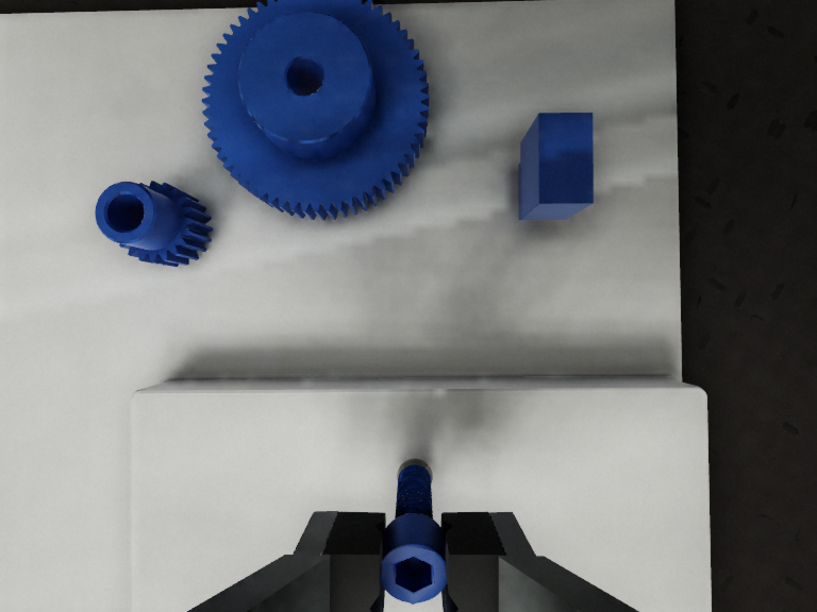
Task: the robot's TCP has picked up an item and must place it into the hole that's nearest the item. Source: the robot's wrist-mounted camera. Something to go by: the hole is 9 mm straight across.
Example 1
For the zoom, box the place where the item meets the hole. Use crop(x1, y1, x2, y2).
crop(320, 422, 510, 612)
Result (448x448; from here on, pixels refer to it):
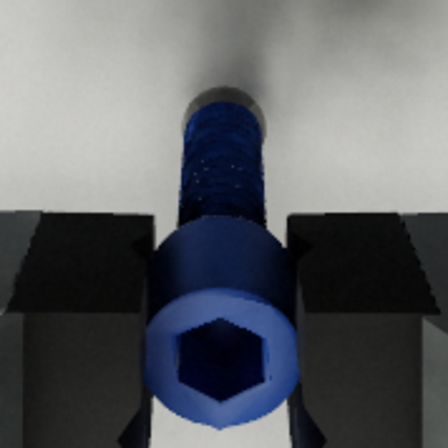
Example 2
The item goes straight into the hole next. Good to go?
No. Swing the item's back end 11° nearer to the camera, pivoting on its leading end. Then slide it straight in.
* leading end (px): x=222, y=132
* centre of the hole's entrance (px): x=224, y=128
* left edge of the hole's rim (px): x=182, y=127
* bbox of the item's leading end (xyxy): [183, 97, 261, 167]
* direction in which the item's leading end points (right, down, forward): [0.02, -0.18, 0.98]
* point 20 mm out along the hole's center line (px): x=223, y=224
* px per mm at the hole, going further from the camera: 9.2
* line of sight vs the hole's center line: 23°
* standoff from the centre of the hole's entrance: 2.1 mm
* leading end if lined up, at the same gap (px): x=224, y=137
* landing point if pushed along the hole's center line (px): x=222, y=124
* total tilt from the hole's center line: 11°
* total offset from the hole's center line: 0.5 mm
